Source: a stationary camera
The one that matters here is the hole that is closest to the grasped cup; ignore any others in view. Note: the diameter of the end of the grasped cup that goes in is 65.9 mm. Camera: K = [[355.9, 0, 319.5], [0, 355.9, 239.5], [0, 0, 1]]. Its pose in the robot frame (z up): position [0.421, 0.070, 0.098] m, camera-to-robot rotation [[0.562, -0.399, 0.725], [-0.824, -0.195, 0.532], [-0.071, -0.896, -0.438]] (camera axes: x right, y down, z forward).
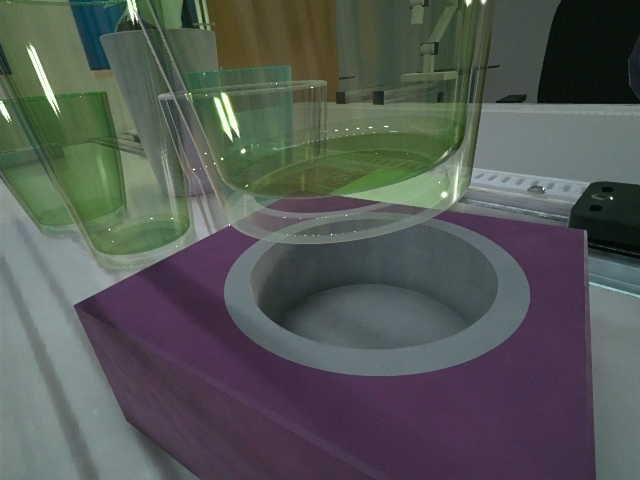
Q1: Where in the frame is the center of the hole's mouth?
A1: [368, 265]

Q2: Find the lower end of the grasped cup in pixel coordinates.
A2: [343, 189]

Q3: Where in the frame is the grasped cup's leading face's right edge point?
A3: [465, 173]

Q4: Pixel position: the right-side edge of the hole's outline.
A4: [490, 262]

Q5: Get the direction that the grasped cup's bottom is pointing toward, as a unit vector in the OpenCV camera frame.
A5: [0.16, 0.88, 0.45]

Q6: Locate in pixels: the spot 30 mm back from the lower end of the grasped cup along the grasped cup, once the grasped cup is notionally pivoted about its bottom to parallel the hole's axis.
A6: [337, 57]

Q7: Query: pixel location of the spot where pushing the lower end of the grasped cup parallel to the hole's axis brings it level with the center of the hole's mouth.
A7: [346, 267]

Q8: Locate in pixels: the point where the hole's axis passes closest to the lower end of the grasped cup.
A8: [366, 187]

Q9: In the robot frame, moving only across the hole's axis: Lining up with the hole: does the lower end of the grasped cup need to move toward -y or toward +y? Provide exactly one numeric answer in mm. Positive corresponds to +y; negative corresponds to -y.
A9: -4.8

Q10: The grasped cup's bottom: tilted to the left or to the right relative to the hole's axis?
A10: Right

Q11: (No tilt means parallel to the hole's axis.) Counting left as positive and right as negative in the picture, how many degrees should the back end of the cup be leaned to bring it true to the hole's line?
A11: -5°

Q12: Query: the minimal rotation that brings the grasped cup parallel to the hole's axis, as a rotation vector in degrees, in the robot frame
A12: [4, 4, 0]

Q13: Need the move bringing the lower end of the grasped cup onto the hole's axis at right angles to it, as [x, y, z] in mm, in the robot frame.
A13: [3.7, -4.8, 0.0]

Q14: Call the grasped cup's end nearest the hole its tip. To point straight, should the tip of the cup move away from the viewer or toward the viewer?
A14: toward

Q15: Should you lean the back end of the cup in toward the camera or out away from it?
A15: away

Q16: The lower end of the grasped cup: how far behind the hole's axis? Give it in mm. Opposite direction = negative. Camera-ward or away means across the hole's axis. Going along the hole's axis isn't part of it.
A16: -0.8

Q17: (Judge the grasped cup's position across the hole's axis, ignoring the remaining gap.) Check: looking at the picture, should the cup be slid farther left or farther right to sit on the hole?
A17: Farther right

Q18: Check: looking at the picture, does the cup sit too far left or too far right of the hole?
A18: Too far left

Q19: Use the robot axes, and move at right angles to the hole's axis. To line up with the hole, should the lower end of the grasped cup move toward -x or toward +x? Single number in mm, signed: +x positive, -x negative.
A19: 3.7
